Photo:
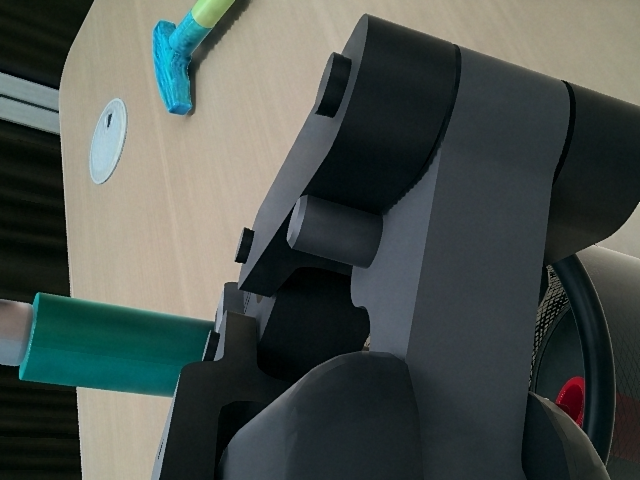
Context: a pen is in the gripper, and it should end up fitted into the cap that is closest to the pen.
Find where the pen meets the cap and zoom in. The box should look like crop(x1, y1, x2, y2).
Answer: crop(520, 340, 640, 460)
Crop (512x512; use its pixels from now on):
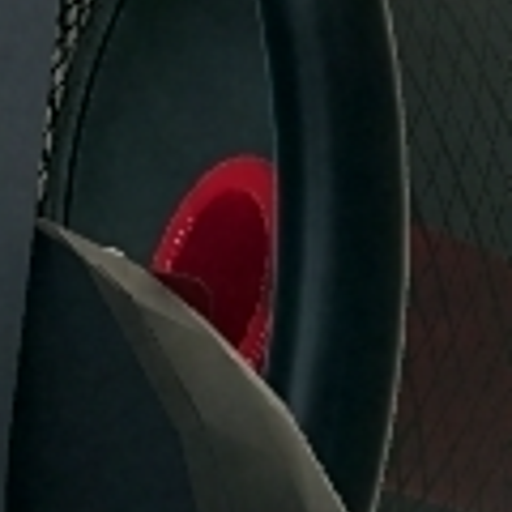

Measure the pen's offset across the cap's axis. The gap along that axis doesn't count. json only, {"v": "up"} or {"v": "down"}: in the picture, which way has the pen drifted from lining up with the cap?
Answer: {"v": "down"}

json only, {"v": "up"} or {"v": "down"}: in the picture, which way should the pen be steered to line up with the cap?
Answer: {"v": "up"}

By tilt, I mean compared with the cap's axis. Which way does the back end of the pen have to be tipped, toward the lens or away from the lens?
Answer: Away from the lens

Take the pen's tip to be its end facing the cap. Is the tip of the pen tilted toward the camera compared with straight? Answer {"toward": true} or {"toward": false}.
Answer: {"toward": false}

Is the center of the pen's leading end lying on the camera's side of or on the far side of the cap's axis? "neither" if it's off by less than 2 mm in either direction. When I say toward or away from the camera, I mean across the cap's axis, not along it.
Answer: Camera's side

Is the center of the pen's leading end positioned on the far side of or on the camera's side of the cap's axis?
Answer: Camera's side

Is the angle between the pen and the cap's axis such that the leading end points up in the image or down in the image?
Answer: Up
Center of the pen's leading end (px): (203, 308)
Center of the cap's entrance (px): (208, 286)
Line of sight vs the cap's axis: 64°
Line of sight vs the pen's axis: 46°
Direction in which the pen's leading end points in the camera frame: [0.89, 0.20, 0.40]
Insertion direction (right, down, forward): [0.94, 0.34, 0.08]
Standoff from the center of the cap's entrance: 3 mm
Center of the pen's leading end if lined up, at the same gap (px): (156, 268)
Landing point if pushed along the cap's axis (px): (257, 327)
